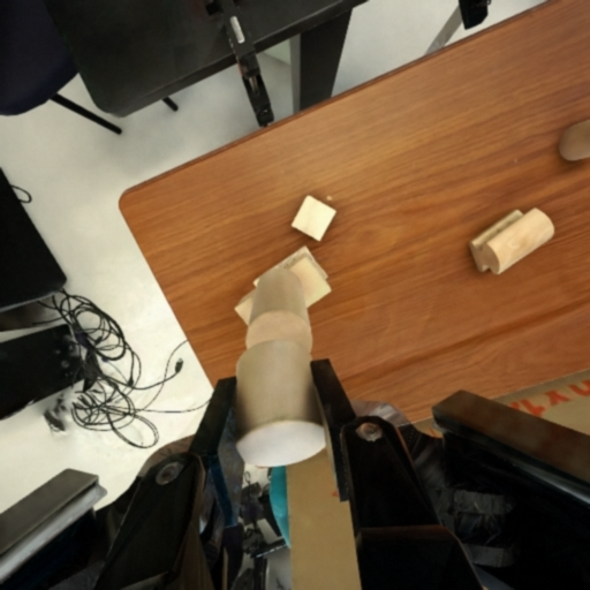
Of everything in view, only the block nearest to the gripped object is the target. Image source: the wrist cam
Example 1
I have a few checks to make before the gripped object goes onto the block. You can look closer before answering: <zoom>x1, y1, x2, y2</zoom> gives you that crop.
<zoom>170, 230, 370, 430</zoom>
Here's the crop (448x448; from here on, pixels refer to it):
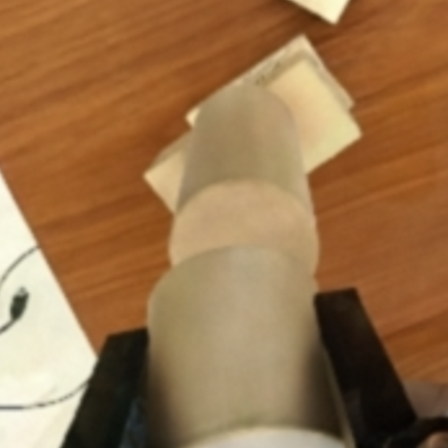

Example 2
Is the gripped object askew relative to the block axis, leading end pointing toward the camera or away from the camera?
toward

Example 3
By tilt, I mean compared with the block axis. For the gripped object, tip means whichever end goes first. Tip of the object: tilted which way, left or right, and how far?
12.5° to the left

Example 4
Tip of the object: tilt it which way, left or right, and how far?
12.5° to the right
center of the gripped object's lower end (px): (234, 301)
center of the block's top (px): (243, 250)
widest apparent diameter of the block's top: 152 px
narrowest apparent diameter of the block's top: 139 px
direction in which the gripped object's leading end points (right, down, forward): [-0.14, -0.61, 0.78]
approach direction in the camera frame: [0.01, -0.25, 0.97]
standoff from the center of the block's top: 22.3 mm
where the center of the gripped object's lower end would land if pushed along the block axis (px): (243, 247)
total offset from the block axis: 0.7 mm
